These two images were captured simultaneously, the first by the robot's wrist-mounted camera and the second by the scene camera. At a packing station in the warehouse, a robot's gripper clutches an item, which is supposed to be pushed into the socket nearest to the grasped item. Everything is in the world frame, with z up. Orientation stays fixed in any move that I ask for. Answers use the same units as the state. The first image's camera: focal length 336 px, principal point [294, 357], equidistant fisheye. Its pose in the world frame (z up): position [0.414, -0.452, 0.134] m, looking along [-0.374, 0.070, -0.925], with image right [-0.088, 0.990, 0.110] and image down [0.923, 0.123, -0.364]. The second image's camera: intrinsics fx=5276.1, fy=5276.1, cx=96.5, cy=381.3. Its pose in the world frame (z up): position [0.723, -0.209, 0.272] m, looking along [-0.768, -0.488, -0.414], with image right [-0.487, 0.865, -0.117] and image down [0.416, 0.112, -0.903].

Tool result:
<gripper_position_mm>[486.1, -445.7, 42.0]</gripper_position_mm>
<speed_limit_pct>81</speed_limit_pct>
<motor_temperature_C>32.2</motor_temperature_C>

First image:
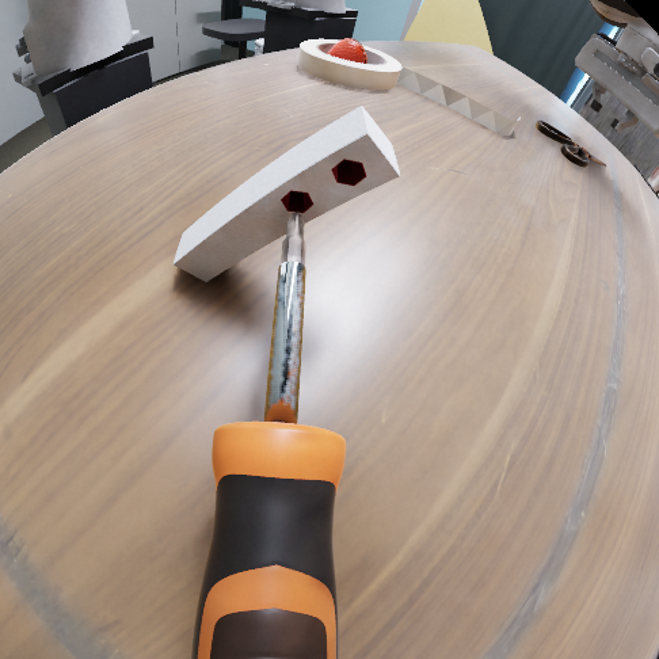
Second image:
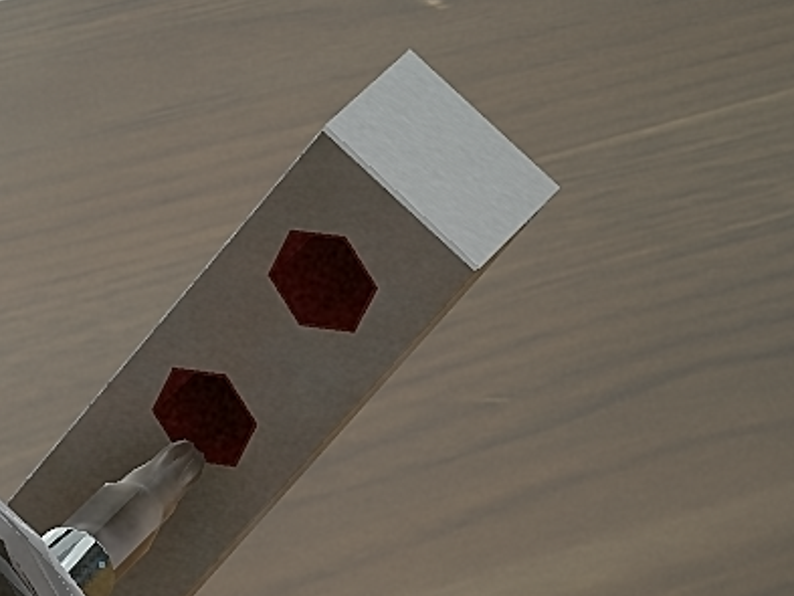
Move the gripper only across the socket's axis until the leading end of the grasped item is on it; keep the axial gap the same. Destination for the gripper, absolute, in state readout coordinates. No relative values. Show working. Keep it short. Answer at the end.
Now at [486.1, -445.7, 42.0]
Move by [0.0, -0.3, 2.1]
x: 486.1 + 0.0 = 486.1
y: -445.7 - 0.3 = -446.0
z: 42.0 + 2.1 = 44.1
So: [486.1, -446.0, 44.1]
